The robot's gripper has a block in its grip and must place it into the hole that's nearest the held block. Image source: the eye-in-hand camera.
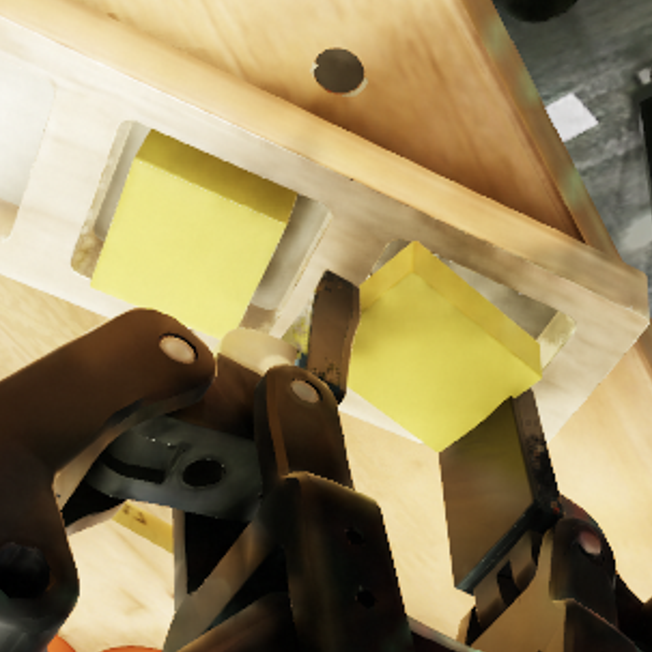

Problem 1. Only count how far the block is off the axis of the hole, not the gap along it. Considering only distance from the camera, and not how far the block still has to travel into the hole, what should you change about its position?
Move it farther from the camera
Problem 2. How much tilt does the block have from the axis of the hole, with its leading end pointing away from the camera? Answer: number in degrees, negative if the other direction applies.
5
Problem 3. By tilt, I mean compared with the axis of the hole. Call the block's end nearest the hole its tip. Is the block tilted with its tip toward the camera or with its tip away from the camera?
It's tilted 5° with its tip away from the camera.
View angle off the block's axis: 36°
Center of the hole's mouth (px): (443, 345)
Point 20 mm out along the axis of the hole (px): (434, 417)
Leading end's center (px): (428, 333)
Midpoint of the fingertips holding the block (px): (404, 360)
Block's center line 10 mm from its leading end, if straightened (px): (422, 369)
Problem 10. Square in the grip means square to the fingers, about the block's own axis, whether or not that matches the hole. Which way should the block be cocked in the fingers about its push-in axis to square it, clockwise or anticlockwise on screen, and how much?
anticlockwise, 9°
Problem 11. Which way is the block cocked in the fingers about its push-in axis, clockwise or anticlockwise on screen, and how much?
clockwise, 9°
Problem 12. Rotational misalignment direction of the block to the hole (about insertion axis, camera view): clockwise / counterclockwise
clockwise
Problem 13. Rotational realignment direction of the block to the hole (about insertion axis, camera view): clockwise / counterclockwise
counterclockwise
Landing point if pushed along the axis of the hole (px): (433, 300)
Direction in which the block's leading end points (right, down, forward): [0.00, -0.55, 0.83]
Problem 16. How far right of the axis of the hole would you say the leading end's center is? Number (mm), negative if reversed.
-3.1
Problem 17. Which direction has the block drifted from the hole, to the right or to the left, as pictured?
It has drifted to the left.
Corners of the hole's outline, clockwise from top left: (393, 233), (581, 319), (486, 441), (312, 370)
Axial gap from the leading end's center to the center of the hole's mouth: 9.6 mm
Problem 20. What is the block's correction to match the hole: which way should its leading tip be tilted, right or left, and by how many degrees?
Right, 3 degrees
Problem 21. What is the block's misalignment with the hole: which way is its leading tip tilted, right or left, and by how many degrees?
Left, 3 degrees
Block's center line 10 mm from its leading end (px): (425, 366)
